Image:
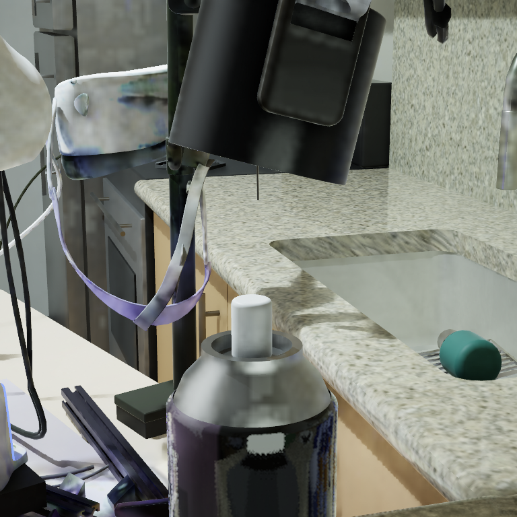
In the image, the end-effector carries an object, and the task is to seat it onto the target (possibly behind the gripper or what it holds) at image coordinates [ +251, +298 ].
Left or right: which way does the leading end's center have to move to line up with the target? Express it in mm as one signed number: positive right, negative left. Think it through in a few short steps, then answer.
Leading end at (256, 163), target at (251, 298)
Gap along the axis ≈ 39.4 mm
Pushed straight on, it lands at (256, 298)
Its miss has a component of 5.0 px right
Scale that way ≈ 3.43 px/mm
Offset = 5.0 / 3.43 = 1.5 mm
Final answer: -1.5
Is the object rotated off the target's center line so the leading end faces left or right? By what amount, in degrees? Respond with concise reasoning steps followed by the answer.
Leading end at (256, 163)
10 mm back along its center line: (265, 129)
If it were straight, that would be at (256, 128)
The difference has a component of 8.6 px right
At about 3.57 px/mm, that's 8.6 / 3.57 = 2.4 mm
Its upper end leans asin(2.4 / 10) = 14° that way, so its leading end points left
Final answer: left, 14 degrees
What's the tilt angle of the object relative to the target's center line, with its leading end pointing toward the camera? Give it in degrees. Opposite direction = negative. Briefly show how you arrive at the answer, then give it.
If it were straight, the object would be seen about 81° from end-on
It's seen about 89° from end-on
Its upper end leans 89 - 81 = 8° away from the camera, so its leading end points toward the camera
Final answer: 8
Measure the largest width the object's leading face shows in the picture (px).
182 px
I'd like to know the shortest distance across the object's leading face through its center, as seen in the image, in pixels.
5 px
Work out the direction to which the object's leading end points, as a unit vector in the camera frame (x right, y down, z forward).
[-0.24, 0.96, 0.12]
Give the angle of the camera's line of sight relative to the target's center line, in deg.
74 degrees
